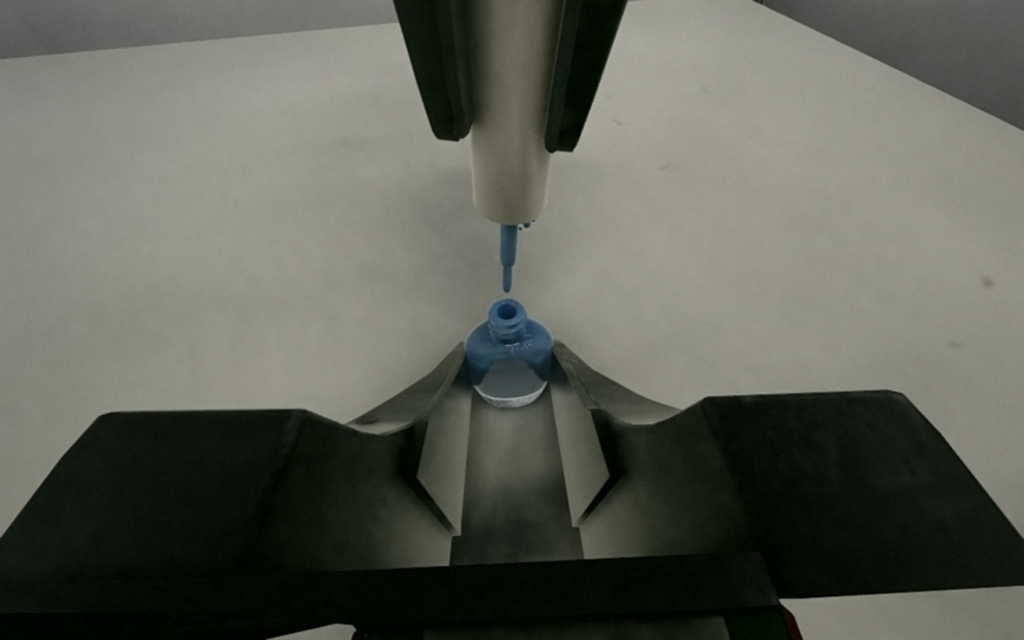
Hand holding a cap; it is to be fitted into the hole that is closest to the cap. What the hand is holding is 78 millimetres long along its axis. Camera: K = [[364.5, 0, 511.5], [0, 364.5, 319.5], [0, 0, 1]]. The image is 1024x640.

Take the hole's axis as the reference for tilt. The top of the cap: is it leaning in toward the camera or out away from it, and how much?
In toward the camera, 3 degrees

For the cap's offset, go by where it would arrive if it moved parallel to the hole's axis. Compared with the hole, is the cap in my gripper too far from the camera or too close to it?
It's too far from the camera.

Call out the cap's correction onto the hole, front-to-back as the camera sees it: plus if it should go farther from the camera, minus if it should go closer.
-3.2 mm

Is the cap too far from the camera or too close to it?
Too far from the camera, by 3.2 mm.

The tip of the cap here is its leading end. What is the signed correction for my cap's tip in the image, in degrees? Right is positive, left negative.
2°

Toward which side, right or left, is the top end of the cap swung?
right

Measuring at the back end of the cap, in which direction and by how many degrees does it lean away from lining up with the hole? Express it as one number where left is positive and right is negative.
-2°
